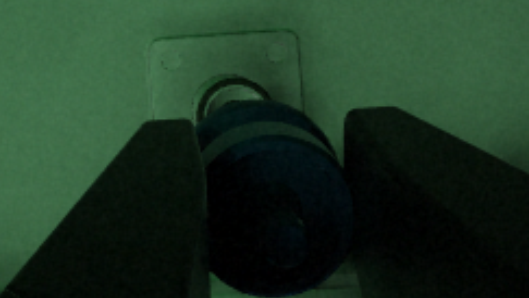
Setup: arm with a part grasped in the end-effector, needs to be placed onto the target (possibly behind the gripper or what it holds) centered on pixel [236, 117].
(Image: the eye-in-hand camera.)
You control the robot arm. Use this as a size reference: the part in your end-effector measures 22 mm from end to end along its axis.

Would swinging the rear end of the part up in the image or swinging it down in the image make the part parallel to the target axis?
Up
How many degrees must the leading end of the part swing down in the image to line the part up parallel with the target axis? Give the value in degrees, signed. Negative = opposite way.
7
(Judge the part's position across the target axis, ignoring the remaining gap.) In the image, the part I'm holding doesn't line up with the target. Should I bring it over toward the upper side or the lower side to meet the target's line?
upper
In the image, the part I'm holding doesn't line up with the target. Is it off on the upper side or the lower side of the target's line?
lower
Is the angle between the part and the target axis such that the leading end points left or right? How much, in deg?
Left, 1°
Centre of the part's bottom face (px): (255, 175)
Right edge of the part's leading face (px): (336, 175)
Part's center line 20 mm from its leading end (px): (281, 235)
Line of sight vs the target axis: 5°
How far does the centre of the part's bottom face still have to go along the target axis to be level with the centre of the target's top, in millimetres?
Unclear when looking along the axis: probably 9 to 24 mm. A side view would help.
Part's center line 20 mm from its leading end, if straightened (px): (276, 204)
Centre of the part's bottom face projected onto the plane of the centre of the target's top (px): (241, 156)
